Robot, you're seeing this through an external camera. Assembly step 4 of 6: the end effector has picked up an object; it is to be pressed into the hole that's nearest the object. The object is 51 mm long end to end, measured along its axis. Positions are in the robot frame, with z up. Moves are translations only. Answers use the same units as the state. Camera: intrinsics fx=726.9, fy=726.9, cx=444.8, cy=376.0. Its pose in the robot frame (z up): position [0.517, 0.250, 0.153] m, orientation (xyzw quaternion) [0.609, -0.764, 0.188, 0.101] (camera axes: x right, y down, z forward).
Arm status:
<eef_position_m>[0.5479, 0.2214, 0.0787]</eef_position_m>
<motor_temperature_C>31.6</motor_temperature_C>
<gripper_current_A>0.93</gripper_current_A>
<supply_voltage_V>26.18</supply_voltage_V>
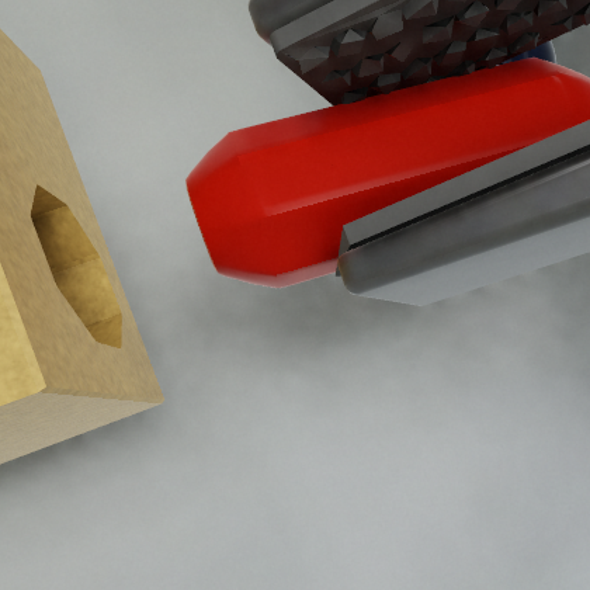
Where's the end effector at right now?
[0.5479, 0.2214, 0.0787]
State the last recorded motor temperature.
31.6 C
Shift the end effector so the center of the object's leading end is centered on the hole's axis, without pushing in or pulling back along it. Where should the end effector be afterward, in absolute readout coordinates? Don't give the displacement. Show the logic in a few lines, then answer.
Now at [0.5479, 0.2214, 0.0787]
Move by [0.0000, 0.0000, -0.0001]
x: 0.5479 + 0.0000 = 0.5479
y: 0.2214 + 0.0000 = 0.2214
z: 0.0787 - 0.0001 = 0.0786
Answer: [0.5479, 0.2214, 0.0786]
